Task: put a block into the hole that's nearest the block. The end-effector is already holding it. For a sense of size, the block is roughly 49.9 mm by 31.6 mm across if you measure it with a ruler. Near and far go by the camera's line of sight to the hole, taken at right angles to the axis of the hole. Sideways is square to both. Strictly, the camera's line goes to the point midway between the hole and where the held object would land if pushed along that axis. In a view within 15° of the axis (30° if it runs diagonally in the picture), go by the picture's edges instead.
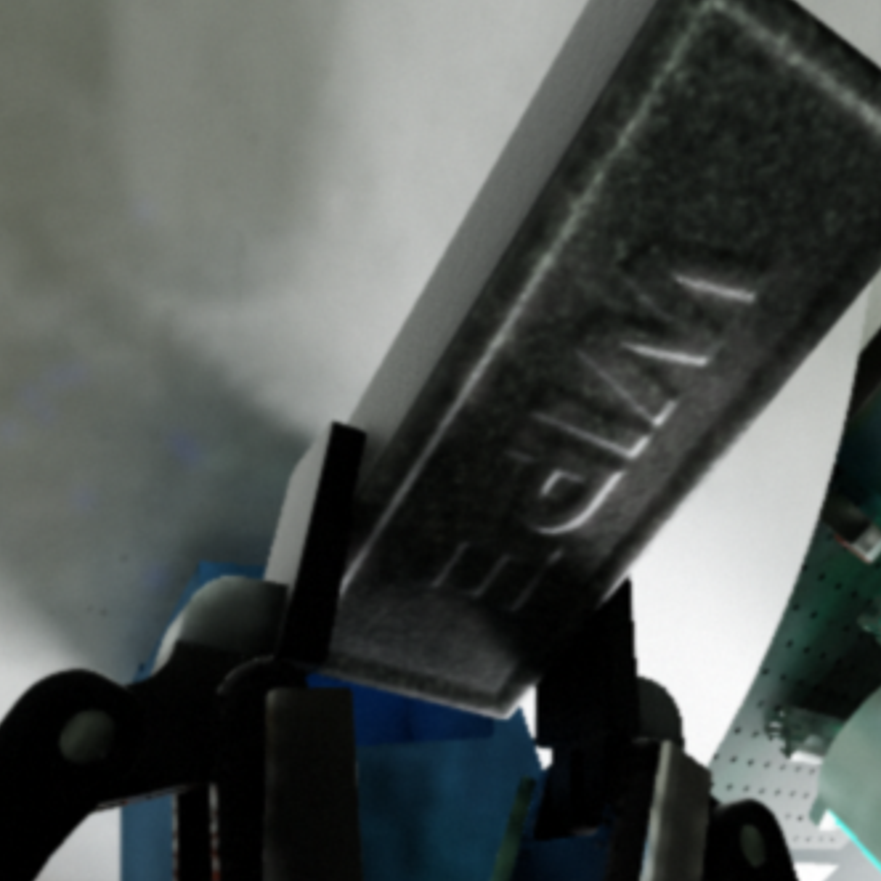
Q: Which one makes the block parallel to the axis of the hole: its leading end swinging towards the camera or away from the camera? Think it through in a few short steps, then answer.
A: Leading end at (390, 628)
50 mm back along its center line: (519, 439)
If it were straight, that would be at (520, 449)
The difference has a component of 7.9 px away from the camera
At about 2.8 px/mm, that's 7.9 / 2.8 = 2.8 mm
Its back end leans asin(2.8 / 50) = 3° that way, so its leading end points towards the camera
Answer: away

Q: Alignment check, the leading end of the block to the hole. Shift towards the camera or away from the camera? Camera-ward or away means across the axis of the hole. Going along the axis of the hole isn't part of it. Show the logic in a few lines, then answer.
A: Leading end at (390, 628), hole at (380, 668)
Gap along the axis ≈ 22.2 mm
Pushed straight in, it lands at (343, 692)
Its miss has a component of 42.6 px towards the camera
Scale that way ≈ 3.84 px/mm
Offset = 42.6 / 3.84 = 11.1 mm
Answer: away

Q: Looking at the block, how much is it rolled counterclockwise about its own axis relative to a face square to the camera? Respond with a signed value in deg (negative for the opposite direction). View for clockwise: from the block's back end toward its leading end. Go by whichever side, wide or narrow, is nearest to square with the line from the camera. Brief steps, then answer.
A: Across its leading end, its midline runs from (270, 594) to (496, 657)
Square to the camera, that would run from (291, 554) to (492, 704)
So it's rolled about 28° counterclockwise
Answer: 28

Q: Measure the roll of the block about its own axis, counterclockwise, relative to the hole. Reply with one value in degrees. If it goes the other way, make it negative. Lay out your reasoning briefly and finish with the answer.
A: Across its leading end, its midline runs from (270, 594) to (496, 657)
Matched to the hole, that would run from (270, 621) to (489, 633)
So it's rolled about 14° clockwise
Answer: -14

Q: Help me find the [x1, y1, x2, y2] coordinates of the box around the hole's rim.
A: [261, 598, 497, 750]

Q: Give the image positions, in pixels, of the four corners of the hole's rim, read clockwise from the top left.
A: (261, 598), (456, 609), (497, 737), (276, 750)

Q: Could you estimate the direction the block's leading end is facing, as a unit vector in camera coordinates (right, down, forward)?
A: [-0.50, 0.79, 0.35]

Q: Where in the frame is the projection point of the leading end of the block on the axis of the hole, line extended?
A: (427, 606)
